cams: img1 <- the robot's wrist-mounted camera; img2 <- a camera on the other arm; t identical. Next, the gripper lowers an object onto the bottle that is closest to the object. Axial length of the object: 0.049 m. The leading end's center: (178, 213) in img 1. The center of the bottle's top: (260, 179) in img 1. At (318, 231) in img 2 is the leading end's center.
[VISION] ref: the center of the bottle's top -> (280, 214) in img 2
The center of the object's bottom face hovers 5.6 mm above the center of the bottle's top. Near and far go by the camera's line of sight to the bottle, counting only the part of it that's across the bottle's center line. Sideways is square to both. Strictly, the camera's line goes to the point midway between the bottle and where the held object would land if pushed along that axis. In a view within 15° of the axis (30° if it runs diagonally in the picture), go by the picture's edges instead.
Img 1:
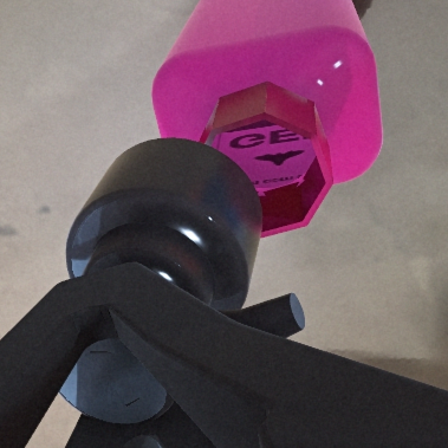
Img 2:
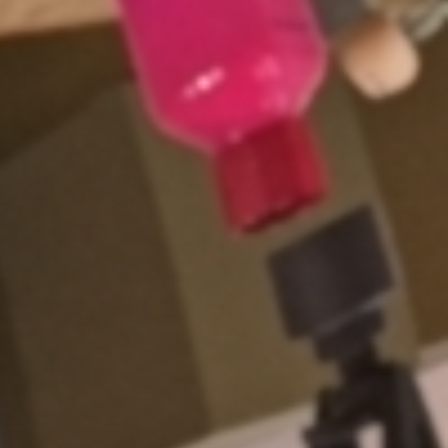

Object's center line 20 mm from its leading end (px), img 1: (155, 268)
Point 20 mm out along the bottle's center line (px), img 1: (256, 227)
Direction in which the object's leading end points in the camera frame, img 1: [0.25, -0.49, 0.84]
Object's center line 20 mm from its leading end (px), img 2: (342, 309)
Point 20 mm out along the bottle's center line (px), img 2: (301, 295)
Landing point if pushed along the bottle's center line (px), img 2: (312, 208)
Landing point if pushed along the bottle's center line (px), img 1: (182, 200)
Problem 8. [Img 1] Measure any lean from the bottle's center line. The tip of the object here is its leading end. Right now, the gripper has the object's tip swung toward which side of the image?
Right
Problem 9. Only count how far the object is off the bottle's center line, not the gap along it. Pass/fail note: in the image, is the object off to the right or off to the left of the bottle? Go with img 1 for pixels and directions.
Off to the left
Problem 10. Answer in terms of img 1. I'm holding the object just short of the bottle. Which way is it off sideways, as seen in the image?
Left.
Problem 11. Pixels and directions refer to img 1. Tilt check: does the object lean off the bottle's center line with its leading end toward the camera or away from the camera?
Toward
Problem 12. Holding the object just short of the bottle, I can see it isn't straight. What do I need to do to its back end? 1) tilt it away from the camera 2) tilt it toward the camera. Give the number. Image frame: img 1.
2
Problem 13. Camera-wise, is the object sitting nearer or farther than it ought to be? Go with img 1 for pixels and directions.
farther
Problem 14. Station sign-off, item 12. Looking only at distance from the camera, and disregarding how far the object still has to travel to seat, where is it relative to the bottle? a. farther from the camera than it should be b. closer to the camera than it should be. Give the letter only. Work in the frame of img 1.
a
